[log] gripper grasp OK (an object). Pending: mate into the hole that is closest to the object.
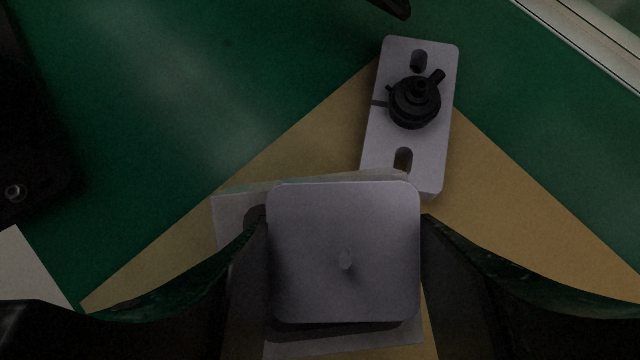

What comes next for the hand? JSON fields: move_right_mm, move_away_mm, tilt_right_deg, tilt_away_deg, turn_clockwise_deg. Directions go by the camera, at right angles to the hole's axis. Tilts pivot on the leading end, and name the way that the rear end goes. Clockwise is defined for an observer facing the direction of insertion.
{"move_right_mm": -8.3, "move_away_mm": 13.2, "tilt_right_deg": 1, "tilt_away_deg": 0, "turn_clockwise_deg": -5}
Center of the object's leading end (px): x=341, y=238
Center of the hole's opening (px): x=325, y=268
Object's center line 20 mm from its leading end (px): x=343, y=252
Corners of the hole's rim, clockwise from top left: x=252, y=215, x=383, y=199, x=396, y=319, x=268, y=334
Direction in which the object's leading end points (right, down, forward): [0.02, -0.10, 0.99]
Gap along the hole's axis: 5 mm
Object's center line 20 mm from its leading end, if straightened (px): x=344, y=252
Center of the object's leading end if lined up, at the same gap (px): x=325, y=271
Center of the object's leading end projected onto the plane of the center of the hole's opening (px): x=340, y=235
